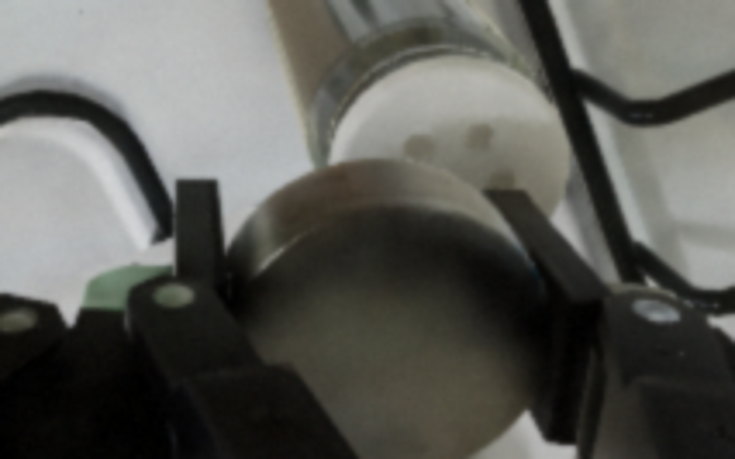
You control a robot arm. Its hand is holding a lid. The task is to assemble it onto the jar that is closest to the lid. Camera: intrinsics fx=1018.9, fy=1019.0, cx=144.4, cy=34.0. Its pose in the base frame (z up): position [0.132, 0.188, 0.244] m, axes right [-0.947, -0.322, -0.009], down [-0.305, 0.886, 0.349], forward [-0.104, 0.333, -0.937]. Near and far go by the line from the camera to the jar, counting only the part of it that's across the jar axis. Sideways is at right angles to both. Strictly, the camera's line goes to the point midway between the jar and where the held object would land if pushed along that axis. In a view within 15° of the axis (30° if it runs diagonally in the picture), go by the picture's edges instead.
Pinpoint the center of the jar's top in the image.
(452,178)
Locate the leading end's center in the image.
(367,292)
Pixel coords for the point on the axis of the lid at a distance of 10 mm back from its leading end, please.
(382,334)
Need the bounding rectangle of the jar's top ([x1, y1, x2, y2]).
[334, 68, 571, 278]
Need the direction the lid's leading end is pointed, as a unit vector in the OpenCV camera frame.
[0.01, -0.33, 0.95]
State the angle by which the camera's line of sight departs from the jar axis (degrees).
32
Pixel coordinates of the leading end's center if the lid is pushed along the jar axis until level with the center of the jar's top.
(338,204)
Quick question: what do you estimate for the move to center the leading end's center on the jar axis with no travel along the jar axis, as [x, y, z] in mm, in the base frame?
[-15.9, -10.8, 0.0]
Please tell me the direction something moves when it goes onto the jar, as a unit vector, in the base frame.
[0.00, 0.00, -1.00]
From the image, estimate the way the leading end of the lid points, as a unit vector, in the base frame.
[-0.01, 0.02, -1.00]
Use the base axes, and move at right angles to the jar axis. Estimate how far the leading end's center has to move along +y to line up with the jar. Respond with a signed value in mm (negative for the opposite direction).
-11
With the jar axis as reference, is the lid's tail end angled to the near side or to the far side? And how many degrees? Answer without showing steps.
1° to the near side
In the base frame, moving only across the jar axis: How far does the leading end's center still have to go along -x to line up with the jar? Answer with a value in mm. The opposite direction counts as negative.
+16
